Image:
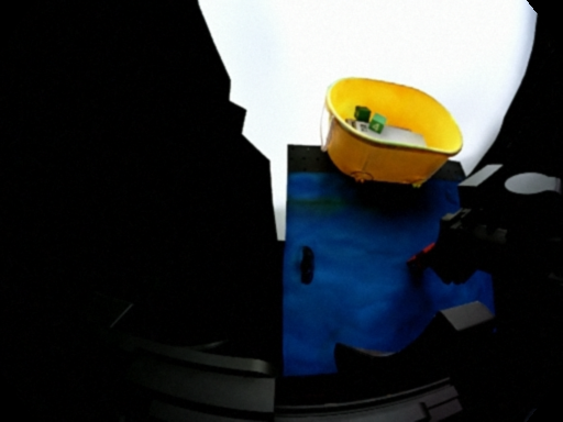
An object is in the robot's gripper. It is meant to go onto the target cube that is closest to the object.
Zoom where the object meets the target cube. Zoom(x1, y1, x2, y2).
zoom(380, 200, 490, 310)
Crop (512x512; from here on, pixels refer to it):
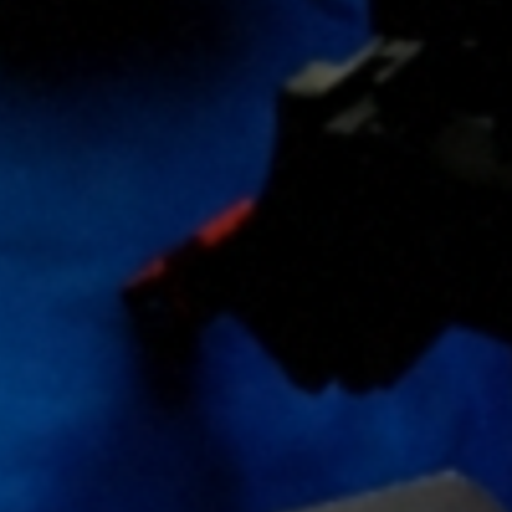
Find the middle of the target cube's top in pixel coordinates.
(197,284)
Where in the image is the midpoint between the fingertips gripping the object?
(219,255)
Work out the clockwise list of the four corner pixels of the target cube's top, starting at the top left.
(153,274), (200,233), (239,294), (193,337)
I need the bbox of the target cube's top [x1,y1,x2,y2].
[153, 233, 239, 337]
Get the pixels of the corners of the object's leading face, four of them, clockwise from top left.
(160,260), (211,226), (248,290), (197,326)
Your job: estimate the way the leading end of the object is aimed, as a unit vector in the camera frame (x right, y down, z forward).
[0.05, 0.49, 0.87]
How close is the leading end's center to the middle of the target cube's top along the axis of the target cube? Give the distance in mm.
Unclear from this far: about 0 to 24 mm. A closer look would settle it.
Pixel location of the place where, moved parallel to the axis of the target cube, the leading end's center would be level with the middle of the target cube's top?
(198,278)
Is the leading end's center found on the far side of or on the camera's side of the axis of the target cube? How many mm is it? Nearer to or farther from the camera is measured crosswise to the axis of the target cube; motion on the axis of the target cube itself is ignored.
Unclear from this view: somewhere between 1 mm to the camera's side and 11 mm to the far side. A closer look or another angle would help.
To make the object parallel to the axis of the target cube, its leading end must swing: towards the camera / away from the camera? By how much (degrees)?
Towards, 2 degrees
